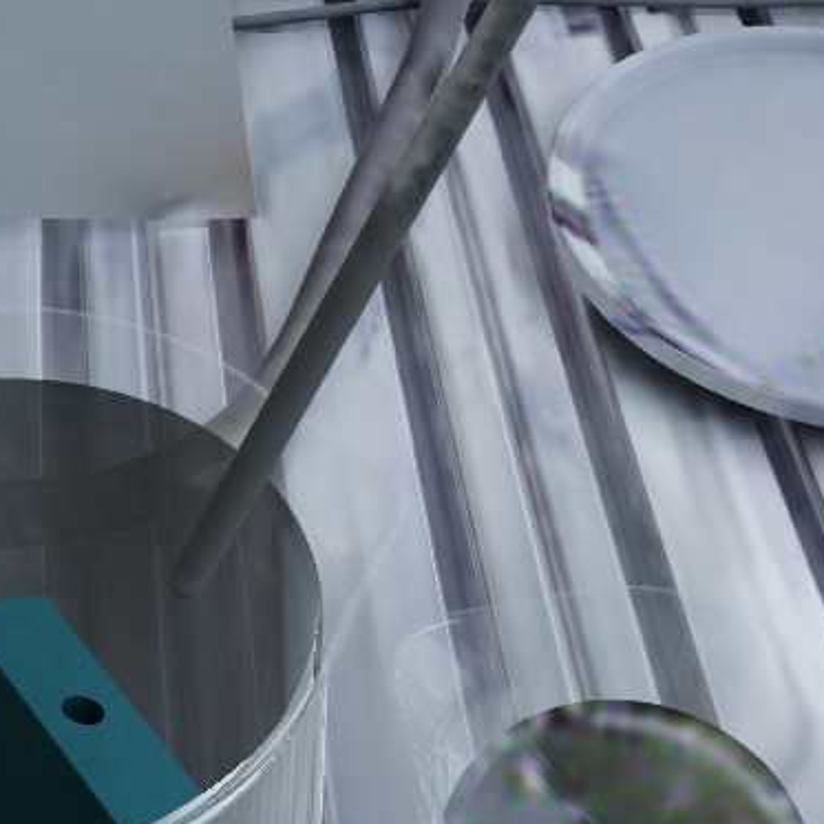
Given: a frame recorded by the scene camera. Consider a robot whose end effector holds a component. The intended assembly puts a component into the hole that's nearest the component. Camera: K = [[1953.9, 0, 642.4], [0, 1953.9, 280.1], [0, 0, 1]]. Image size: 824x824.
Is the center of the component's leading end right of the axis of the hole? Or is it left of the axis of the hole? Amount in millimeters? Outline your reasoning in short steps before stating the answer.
Leading end at (179, 593), hole at (83, 710)
Gap along the axis ≈ 22.8 mm
Pushed straight in, it lands at (125, 721)
Its miss has a component of 43.5 px right
Scale that way ≈ 7.14 px/mm
Offset = 43.5 / 7.14 = 6.1 mm
Answer: 6.1 mm right

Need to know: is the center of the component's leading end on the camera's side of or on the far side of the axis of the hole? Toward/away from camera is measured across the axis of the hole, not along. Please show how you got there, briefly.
Leading end at (179, 593), hole at (83, 710)
Gap along the axis ≈ 22.8 mm
Pushed straight in, it lands at (125, 721)
Its miss has a component of 3.5 px away from the camera
Scale that way ≈ 4.3 px/mm
Offset = 3.5 / 4.3 = 0.8 mm
Answer: Far side

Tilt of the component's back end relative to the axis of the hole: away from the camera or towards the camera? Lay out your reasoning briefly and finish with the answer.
If it were straight, the component would be seen about 58° from end-on
It's seen about 56° from end-on
Its back end leans 58 - 56 = 2° towards the camera, so its leading end points away from the camera
Answer: Towards

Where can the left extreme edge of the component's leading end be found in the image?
(163, 586)

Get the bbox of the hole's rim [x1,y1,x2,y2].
[61, 696, 104, 724]

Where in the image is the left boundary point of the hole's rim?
(61, 702)

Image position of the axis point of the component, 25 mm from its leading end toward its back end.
(257, 455)

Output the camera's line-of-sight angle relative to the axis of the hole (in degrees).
54

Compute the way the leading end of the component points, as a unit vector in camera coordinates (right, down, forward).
[-0.50, 0.80, 0.33]

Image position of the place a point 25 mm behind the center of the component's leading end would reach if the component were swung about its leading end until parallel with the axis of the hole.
(242, 444)

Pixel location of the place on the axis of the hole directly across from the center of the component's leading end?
(136, 580)

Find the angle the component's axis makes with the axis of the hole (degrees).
6
